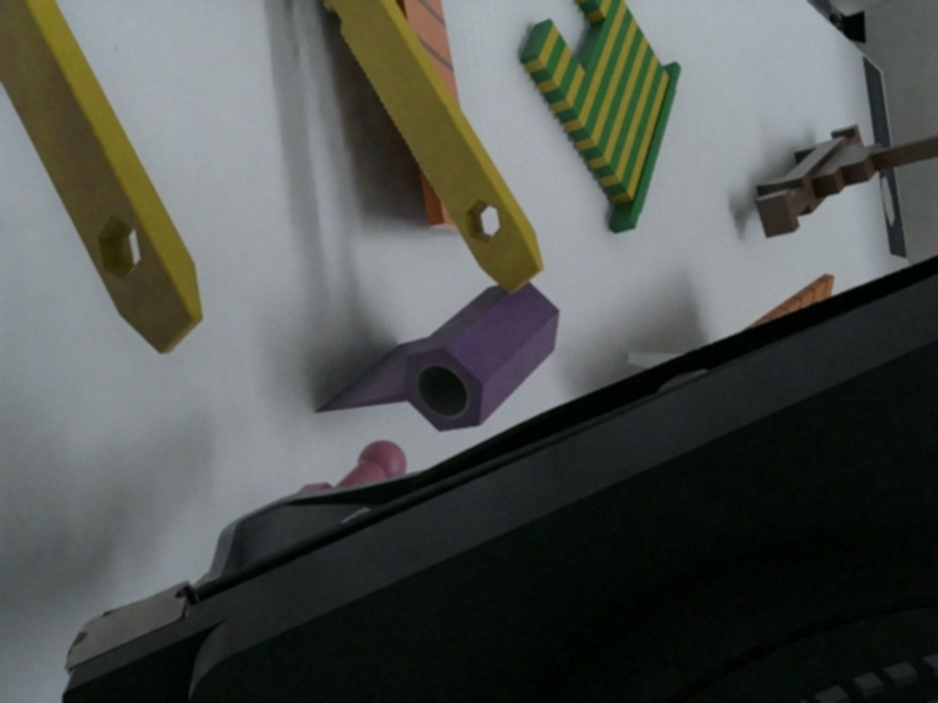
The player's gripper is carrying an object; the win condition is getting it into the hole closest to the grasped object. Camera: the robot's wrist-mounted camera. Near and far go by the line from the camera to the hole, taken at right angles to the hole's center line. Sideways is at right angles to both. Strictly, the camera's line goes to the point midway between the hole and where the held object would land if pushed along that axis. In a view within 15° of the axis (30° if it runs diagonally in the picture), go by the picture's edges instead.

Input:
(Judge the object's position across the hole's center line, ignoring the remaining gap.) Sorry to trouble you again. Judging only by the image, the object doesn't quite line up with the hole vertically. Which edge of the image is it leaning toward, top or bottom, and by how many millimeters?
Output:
Bottom, 2 mm

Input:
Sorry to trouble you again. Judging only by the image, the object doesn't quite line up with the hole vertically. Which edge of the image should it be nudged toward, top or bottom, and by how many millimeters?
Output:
Top, 2 mm
